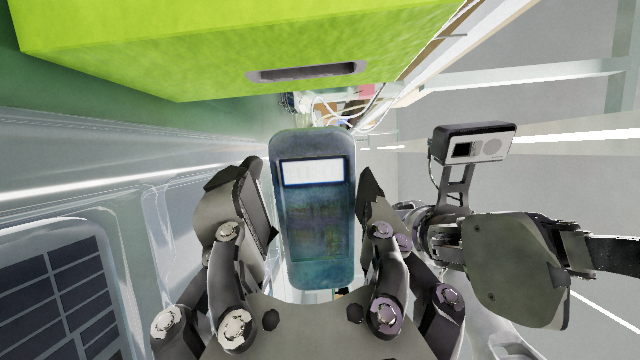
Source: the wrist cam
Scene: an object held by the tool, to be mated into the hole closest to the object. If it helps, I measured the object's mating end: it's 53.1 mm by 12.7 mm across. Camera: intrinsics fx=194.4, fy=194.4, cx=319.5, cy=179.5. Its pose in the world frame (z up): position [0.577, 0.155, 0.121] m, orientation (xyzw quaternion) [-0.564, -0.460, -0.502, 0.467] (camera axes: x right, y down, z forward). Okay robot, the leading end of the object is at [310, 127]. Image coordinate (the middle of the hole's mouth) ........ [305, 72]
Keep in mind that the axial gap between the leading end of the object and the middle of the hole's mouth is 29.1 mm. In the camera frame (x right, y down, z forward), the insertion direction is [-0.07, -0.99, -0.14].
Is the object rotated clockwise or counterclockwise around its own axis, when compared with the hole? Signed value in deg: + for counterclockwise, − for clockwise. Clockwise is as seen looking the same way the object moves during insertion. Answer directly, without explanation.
-4
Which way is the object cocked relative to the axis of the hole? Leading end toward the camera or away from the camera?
toward
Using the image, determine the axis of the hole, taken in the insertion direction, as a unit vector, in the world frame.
[-1.00, 0.00, 0.00]
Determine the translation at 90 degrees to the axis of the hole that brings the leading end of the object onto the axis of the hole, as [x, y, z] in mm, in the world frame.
[0.0, -3.1, 0.2]
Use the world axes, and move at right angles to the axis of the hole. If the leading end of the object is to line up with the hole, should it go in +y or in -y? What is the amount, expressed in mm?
-y, 3.1 mm
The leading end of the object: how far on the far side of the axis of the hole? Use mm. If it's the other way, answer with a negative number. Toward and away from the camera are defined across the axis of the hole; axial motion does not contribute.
3.1
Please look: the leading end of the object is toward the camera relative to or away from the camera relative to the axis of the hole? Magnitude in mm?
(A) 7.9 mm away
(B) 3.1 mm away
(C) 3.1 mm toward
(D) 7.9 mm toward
B
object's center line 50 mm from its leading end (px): [315, 202]
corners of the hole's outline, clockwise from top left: [251, 72], [358, 61], [354, 73], [261, 82]
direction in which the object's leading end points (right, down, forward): [-0.06, -0.93, -0.37]
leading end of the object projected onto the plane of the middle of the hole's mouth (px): [306, 75]
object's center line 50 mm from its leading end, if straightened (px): [316, 209]
